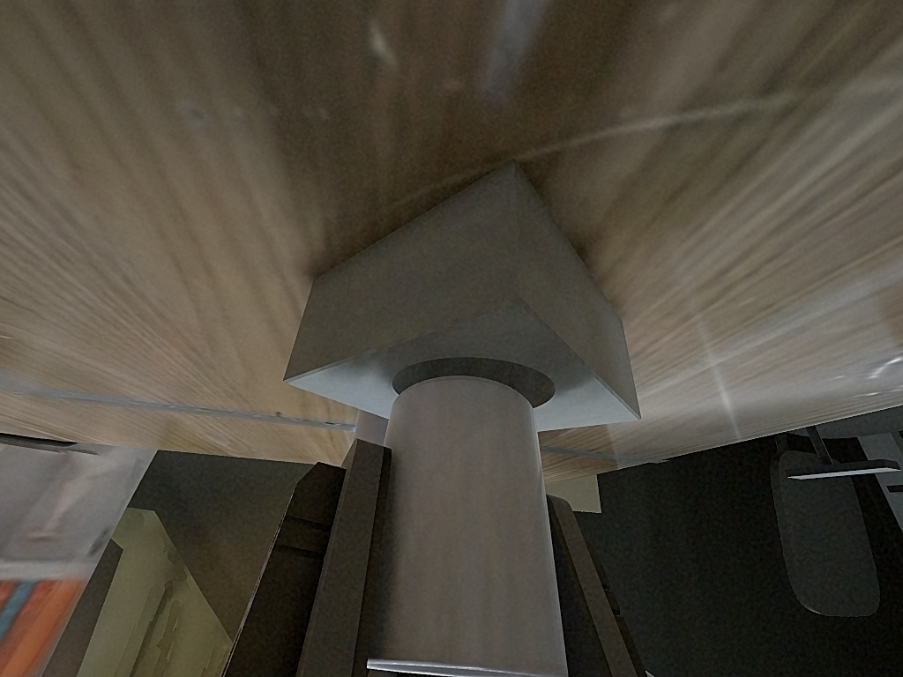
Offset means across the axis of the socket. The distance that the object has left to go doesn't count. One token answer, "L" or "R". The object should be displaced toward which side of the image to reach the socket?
R
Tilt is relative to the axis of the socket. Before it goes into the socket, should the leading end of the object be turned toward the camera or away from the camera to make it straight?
toward
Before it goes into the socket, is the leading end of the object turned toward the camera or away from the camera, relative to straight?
away
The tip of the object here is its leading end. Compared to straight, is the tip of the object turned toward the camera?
No
